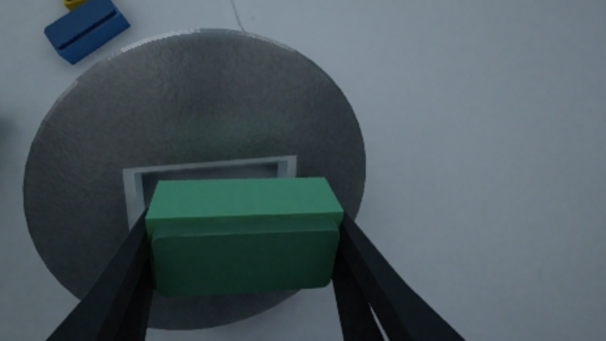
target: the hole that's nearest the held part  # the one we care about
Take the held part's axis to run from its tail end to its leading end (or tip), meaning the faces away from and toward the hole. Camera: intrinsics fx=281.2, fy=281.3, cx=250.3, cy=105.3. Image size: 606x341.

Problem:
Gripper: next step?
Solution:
Tilt the held part's tail end 7.4° right and 4.6° toward the camera, pivoting on its leading end. Move the held part 10 mm left and 4 mm away from the camera. Then guide it straight in.
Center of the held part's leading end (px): x=242, y=211
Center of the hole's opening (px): x=215, y=201
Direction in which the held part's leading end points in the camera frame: [-0.09, -0.36, 0.93]
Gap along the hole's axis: 18 mm
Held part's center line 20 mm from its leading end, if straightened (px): x=253, y=248
